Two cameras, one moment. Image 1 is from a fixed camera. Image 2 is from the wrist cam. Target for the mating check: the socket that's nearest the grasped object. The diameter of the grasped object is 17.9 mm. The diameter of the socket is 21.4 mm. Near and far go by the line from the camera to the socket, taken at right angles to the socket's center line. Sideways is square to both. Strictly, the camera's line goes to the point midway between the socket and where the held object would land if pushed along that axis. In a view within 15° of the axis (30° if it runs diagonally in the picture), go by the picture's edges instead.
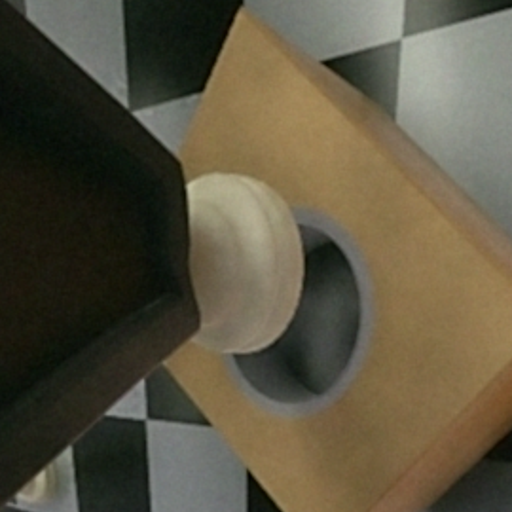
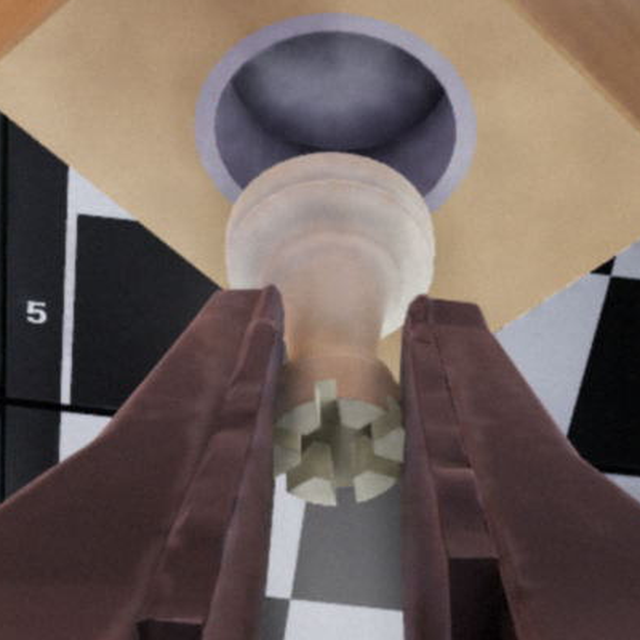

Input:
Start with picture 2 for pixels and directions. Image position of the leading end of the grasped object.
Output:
[329, 235]
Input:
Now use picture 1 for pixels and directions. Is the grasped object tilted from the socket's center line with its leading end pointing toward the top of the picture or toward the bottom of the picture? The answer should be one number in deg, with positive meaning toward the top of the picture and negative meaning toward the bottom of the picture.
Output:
3
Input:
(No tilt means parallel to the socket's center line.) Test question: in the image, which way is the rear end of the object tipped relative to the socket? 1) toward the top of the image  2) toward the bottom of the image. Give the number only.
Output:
2
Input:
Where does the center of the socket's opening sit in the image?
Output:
[288, 318]
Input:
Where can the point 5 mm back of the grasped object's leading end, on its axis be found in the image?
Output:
[212, 267]
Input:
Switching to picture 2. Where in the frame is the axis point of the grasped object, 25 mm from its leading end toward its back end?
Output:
[335, 432]
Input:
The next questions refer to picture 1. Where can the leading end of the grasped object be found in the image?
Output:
[243, 270]
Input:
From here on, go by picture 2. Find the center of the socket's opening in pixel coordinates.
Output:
[335, 132]
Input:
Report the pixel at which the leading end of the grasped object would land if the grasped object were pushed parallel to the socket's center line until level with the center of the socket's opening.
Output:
[333, 174]
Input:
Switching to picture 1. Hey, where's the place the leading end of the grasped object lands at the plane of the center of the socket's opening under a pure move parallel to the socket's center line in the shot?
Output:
[286, 278]
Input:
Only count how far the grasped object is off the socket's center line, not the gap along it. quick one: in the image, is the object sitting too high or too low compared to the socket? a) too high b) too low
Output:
a
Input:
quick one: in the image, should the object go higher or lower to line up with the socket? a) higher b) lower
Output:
b
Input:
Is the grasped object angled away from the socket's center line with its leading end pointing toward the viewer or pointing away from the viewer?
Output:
toward
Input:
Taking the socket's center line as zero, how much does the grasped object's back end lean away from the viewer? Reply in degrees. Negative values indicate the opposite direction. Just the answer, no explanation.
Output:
2
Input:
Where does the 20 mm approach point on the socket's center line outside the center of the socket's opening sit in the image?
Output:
[176, 306]
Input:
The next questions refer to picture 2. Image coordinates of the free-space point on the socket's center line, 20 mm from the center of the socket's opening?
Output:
[326, 279]
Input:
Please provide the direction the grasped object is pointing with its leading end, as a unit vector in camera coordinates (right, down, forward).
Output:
[-0.02, -0.60, 0.80]
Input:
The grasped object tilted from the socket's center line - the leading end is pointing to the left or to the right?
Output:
left
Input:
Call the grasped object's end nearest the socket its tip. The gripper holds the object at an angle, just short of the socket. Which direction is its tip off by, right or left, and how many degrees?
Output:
Left, 3 degrees
